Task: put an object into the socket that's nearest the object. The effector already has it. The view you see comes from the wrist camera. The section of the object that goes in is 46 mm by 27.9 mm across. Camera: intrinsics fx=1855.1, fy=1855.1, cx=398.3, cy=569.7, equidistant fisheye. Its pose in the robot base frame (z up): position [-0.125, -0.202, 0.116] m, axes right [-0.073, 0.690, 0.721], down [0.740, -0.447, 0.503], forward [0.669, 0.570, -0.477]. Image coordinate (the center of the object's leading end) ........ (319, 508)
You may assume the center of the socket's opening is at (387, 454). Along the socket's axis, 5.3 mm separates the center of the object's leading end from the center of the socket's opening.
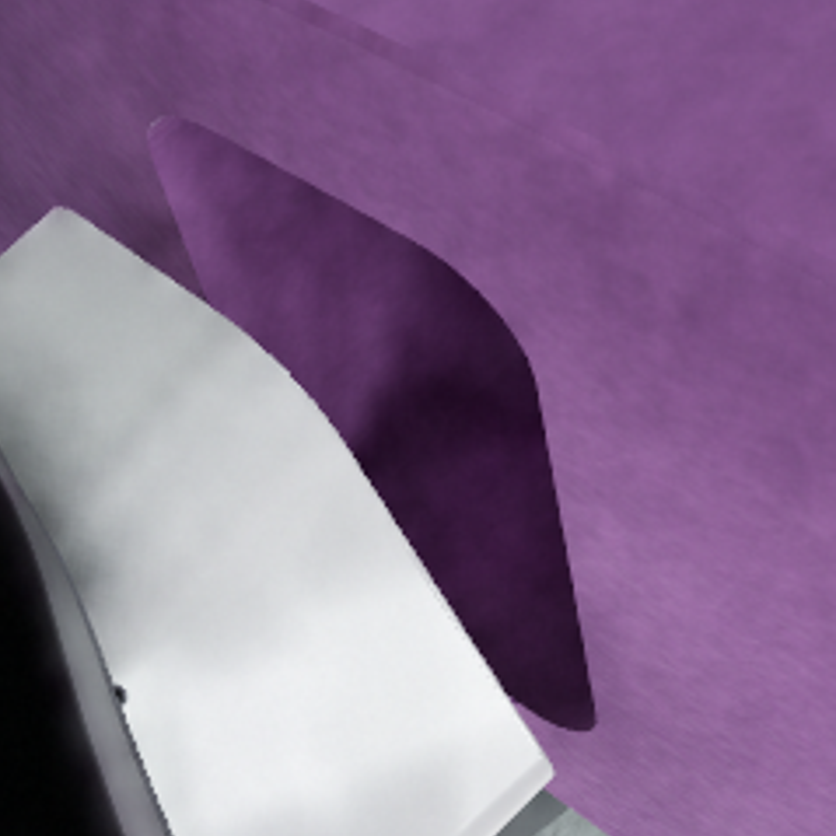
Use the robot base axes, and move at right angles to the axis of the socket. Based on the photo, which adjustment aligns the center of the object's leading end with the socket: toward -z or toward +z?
+z

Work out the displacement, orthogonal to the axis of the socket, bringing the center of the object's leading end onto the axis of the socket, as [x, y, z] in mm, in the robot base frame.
[-0.1, -0.1, 0.8]

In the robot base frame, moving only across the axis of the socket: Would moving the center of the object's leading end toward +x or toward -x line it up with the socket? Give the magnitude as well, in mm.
0 mm

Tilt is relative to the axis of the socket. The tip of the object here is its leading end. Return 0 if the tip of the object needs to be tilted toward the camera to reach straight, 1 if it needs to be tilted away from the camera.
1

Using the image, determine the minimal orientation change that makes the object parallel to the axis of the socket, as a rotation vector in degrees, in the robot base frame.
[-5, -2, -7]

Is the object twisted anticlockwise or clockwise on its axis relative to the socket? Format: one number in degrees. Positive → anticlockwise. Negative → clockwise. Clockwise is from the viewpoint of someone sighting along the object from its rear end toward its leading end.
9
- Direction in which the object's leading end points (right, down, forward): [0.71, -0.69, 0.16]
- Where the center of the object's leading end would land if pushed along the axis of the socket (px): (378, 450)
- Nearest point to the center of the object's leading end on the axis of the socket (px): (327, 512)
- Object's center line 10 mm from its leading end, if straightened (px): (203, 621)
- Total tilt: 9°
